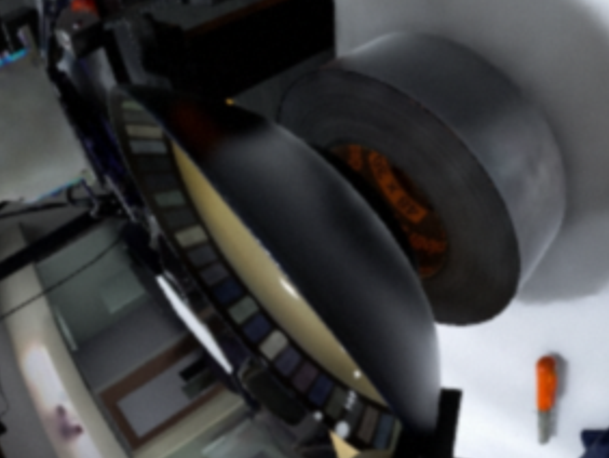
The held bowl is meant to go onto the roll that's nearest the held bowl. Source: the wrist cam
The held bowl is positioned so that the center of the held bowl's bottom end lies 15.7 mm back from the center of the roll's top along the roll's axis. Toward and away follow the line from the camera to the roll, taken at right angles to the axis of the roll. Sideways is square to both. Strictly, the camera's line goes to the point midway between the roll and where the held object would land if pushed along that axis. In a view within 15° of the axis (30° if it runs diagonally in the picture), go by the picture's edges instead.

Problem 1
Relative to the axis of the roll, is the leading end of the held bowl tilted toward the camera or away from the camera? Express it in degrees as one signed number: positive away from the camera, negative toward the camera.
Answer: -1
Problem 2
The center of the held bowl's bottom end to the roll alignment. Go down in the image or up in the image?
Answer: down
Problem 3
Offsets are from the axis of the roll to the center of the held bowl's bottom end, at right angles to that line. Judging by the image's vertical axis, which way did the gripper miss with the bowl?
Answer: Up
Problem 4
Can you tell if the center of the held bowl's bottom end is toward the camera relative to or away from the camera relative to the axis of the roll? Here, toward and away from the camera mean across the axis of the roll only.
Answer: away
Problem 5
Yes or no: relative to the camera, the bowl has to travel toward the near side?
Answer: Yes
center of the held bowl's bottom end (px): [339, 226]
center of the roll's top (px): [378, 215]
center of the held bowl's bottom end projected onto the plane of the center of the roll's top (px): [362, 208]
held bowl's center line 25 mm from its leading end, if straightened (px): [299, 257]
